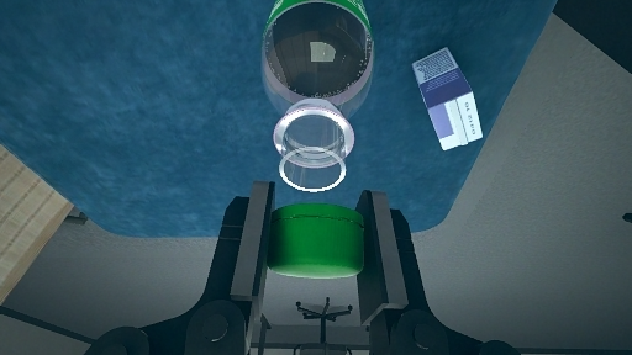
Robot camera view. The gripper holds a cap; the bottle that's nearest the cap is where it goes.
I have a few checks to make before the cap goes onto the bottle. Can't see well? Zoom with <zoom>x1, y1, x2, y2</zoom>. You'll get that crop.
<zoom>220, 110, 440, 330</zoom>
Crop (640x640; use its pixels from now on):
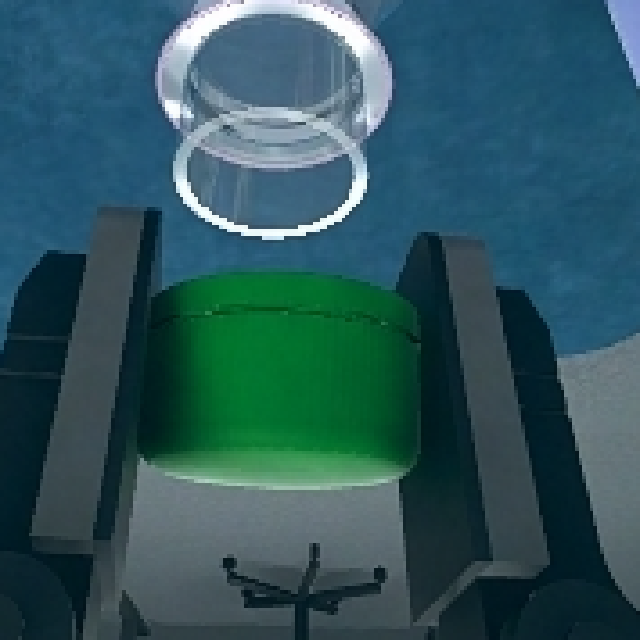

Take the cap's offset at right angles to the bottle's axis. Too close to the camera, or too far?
Too far.

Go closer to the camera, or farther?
Closer.

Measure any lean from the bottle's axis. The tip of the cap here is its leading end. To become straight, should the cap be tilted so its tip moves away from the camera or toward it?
It should be tilted so its tip moves away from the camera.

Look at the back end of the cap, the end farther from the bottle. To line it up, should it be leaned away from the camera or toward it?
Toward it

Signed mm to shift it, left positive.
2.1 mm

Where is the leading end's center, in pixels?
x=282, y=317

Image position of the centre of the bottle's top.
x=269, y=178

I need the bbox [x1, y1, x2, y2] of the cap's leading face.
[148, 270, 417, 352]

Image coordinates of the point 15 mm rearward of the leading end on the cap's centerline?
x=278, y=452

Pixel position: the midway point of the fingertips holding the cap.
x=283, y=309

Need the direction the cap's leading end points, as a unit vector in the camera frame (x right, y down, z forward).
[0.03, -0.90, 0.43]

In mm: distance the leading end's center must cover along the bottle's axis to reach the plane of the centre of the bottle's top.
19.9 mm

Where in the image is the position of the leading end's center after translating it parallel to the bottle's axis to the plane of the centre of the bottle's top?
x=286, y=186
